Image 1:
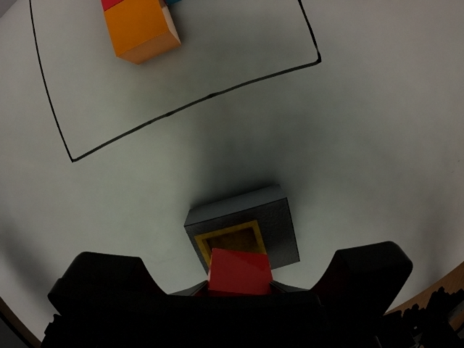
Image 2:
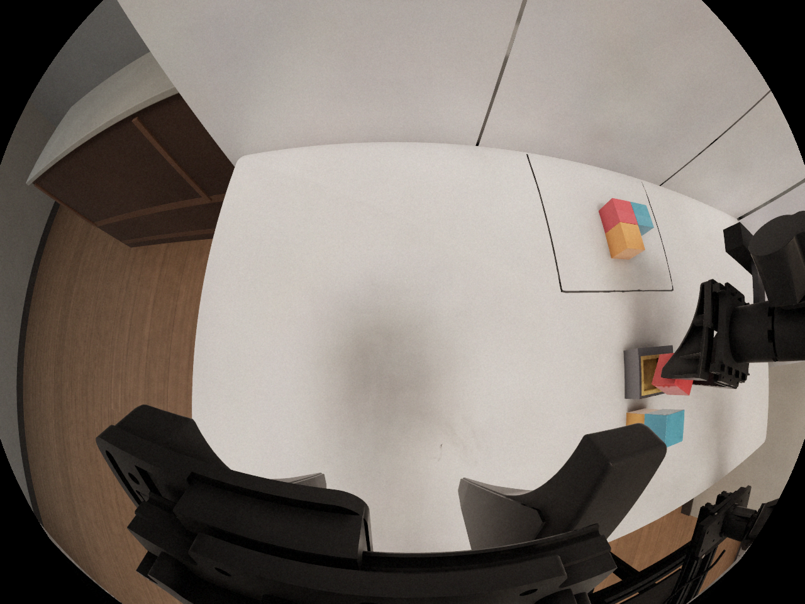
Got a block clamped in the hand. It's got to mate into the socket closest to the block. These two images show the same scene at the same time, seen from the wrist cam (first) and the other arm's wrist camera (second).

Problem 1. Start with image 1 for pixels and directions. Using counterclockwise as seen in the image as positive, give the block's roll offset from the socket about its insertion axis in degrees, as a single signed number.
-27
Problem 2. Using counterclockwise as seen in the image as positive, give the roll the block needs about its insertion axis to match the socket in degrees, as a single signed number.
27
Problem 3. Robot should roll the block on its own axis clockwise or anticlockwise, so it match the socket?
anticlockwise
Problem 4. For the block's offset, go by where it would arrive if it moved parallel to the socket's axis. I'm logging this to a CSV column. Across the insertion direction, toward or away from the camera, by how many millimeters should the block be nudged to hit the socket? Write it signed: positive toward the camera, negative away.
1.9
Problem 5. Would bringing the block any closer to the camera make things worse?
No
